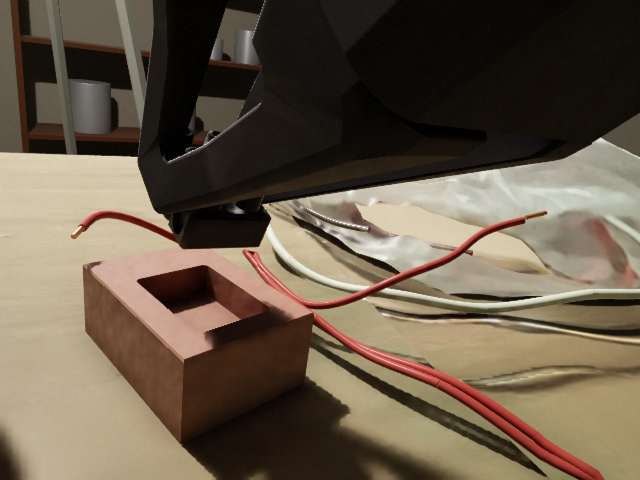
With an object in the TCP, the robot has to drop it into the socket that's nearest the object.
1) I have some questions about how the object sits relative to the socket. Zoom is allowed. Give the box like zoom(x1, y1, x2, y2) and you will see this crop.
zoom(40, 110, 300, 370)
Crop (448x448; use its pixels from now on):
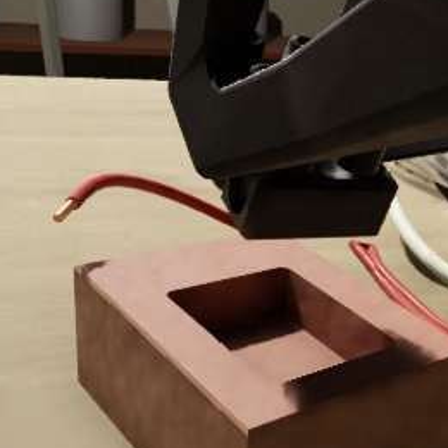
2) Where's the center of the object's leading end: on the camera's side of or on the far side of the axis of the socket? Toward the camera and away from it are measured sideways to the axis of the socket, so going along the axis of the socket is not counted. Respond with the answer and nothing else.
camera's side
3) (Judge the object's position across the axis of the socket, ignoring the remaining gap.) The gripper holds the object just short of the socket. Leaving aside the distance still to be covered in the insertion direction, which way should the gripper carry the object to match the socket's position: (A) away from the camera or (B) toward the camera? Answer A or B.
A
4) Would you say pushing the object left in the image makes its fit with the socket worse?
Yes
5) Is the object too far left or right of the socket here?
left
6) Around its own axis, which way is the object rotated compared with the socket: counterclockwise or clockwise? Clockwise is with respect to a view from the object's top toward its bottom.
clockwise
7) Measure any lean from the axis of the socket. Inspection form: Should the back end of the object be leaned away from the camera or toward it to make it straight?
The back end should be leaned 14° away from the camera.
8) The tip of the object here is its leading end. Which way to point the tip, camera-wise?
Toward the camera.
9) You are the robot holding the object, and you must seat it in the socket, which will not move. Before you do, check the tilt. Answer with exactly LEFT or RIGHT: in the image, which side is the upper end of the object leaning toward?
RIGHT
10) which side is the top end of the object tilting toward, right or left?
right
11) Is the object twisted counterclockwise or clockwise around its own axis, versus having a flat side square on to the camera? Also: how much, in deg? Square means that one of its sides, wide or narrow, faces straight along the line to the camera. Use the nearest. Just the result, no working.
counterclockwise, 31°
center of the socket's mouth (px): (279,317)
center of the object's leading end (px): (273,175)
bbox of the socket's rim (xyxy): [162, 265, 400, 386]
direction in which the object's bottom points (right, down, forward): [-0.39, 0.78, 0.49]
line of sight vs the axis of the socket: 62°
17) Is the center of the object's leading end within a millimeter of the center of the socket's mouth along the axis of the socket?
no
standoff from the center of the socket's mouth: 24.7 mm
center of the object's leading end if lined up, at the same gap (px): (287,170)
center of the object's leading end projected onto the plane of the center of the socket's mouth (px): (266,325)
